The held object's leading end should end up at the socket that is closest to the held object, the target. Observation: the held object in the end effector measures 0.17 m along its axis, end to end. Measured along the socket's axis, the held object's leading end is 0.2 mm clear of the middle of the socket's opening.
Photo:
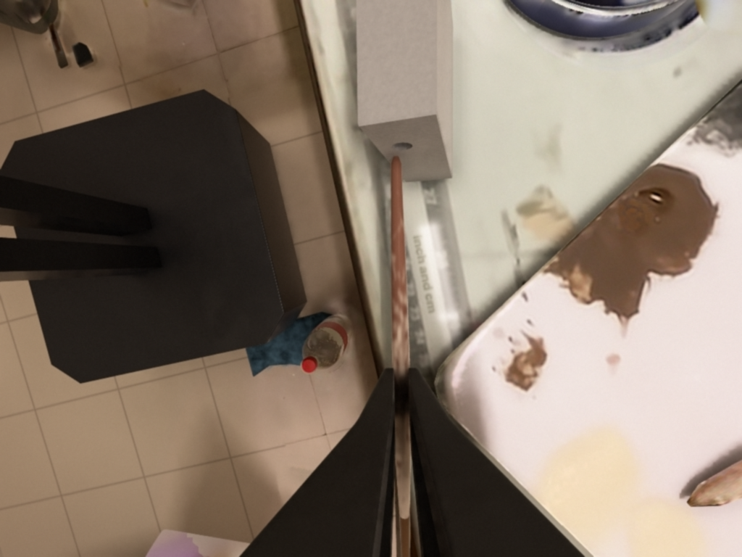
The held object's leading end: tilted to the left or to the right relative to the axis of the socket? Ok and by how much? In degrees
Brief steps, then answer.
Leading end at (395, 156)
50 mm back along its center line: (399, 316)
If it were straight, that would be at (396, 321)
The difference has a component of 2.7 px to the right
At about 3.14 px/mm, that's 2.7 / 3.14 = 0.9 mm
Its tail end leans asin(0.9 / 50) = 1° that way, so its leading end points to the left
Answer: left, 1 degree
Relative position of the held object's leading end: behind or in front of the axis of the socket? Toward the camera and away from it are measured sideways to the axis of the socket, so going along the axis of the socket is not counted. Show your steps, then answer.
Leading end at (395, 156), socket at (401, 146)
Gap along the axis ≈ 0.2 mm
Pushed straight in, it lands at (395, 155)
Its miss has a component of 9.1 px away from the viewer
Scale that way ≈ 1.23 px/mm
Offset = 9.1 / 1.23 = 7.4 mm
Answer: behind
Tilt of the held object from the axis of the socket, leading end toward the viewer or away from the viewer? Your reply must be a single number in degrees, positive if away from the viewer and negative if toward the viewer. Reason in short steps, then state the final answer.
Leading end at (395, 156)
50 mm back along its center line: (399, 316)
If it were straight, that would be at (396, 321)
The difference has a component of 4.0 px away from the viewer
At about 0.57 px/mm, that's 4.0 / 0.57 = 7.0 mm
Its tail end leans asin(7.0 / 50) = 8° that way, so its leading end points toward the viewer
Answer: -8
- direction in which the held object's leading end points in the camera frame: [-0.04, -0.98, -0.19]
